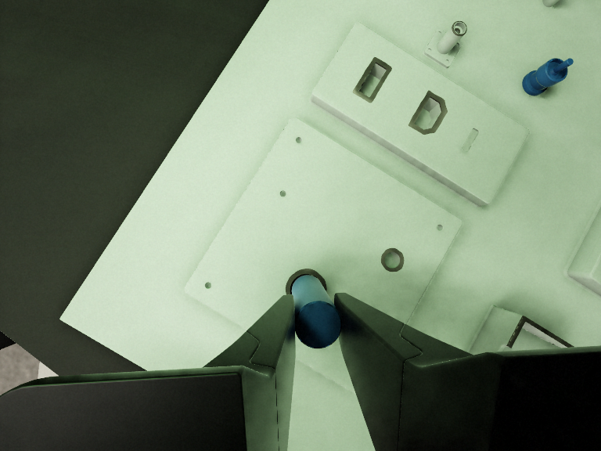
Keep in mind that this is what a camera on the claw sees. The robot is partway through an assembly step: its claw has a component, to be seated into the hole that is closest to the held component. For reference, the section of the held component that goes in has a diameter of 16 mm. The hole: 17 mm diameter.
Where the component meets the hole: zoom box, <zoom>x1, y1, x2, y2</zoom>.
<zoom>260, 240, 360, 340</zoom>
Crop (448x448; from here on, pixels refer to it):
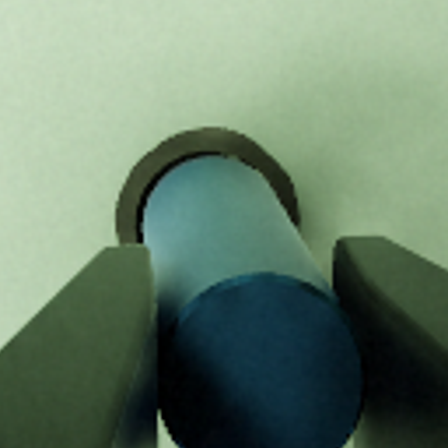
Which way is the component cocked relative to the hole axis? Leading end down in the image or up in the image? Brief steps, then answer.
Leading end at (212, 225)
30 mm back along its center line: (237, 302)
If it were straight, that would be at (239, 290)
The difference has a component of 11.8 px down in the image
At about 11.29 px/mm, that's 11.8 / 11.29 = 1.0 mm
Its back end leans asin(1.0 / 30) = 2° that way, so its leading end points up in the image
Answer: up
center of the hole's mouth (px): (207, 224)
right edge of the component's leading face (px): (281, 224)
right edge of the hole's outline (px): (280, 223)
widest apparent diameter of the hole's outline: 148 px
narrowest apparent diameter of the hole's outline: 144 px
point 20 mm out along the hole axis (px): (223, 263)
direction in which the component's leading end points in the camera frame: [-0.05, 0.01, 1.00]
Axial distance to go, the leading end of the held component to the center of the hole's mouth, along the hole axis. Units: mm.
Unclear from nearly end-on: roughly 0 to 6 mm. A look from the side would help.
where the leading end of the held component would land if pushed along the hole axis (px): (210, 220)
